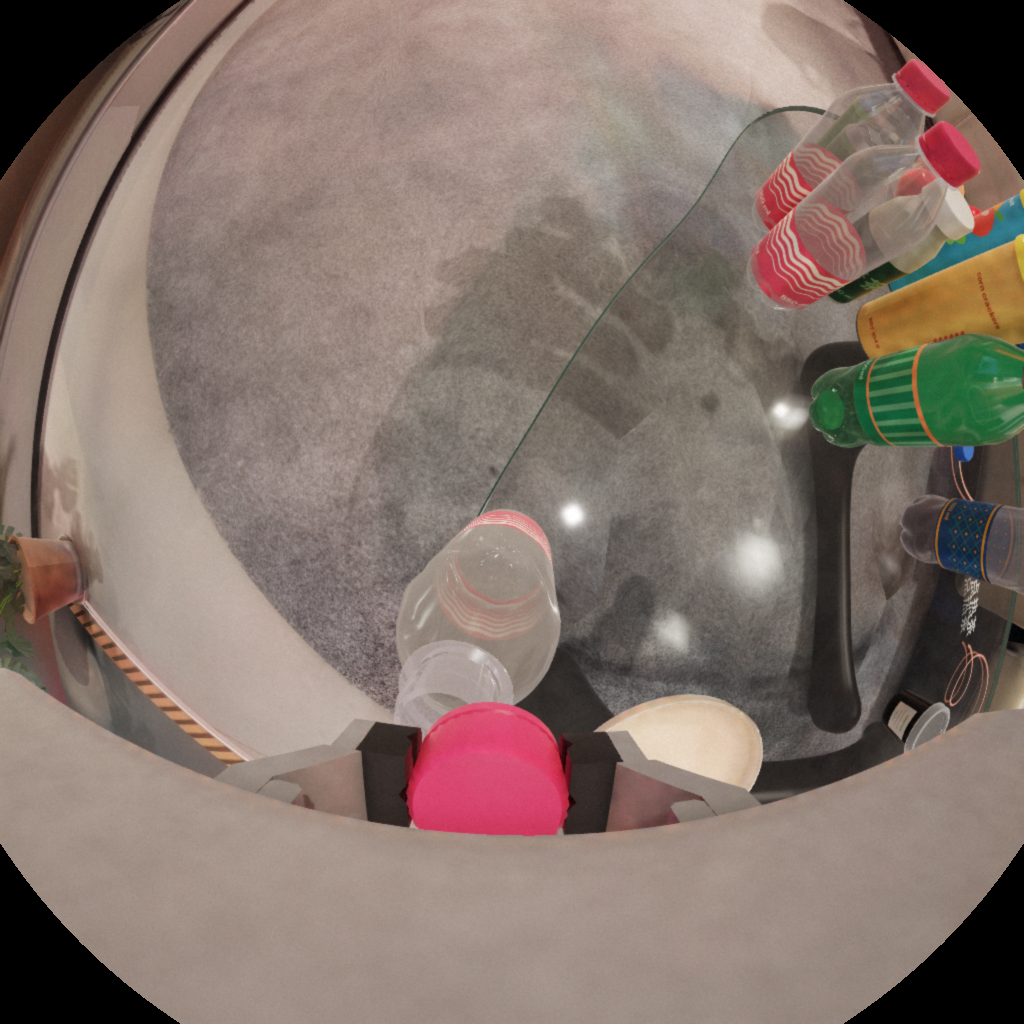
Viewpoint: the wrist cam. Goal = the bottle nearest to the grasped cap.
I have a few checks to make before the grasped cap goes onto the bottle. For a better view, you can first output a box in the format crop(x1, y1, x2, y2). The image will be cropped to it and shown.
crop(350, 570, 660, 880)
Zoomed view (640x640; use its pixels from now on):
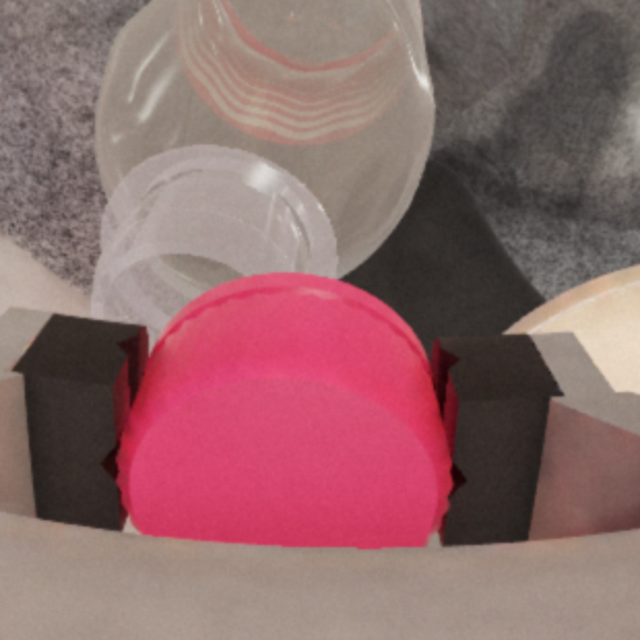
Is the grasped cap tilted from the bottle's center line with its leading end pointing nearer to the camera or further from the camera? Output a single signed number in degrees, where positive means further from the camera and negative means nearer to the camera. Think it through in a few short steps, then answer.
Leading end at (289, 399)
10 mm back along its center line: (285, 448)
If it were straight, that would be at (278, 462)
The difference has a component of 13.3 px nearer to the camera
At about 6.82 px/mm, that's 13.3 / 6.82 = 2.0 mm
Its tail end leans asin(2.0 / 10) = 12° that way, so its leading end points further from the camera
So: 12
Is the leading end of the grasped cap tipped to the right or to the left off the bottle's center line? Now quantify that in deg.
left, 2°
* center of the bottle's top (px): (190, 328)
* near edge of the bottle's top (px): (209, 243)
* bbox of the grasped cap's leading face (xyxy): [145, 272, 432, 507]
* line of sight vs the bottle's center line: 38°
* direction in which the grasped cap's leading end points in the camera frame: [-0.02, 0.07, 1.00]
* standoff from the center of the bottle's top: 11.0 mm
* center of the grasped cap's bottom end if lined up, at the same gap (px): (170, 384)
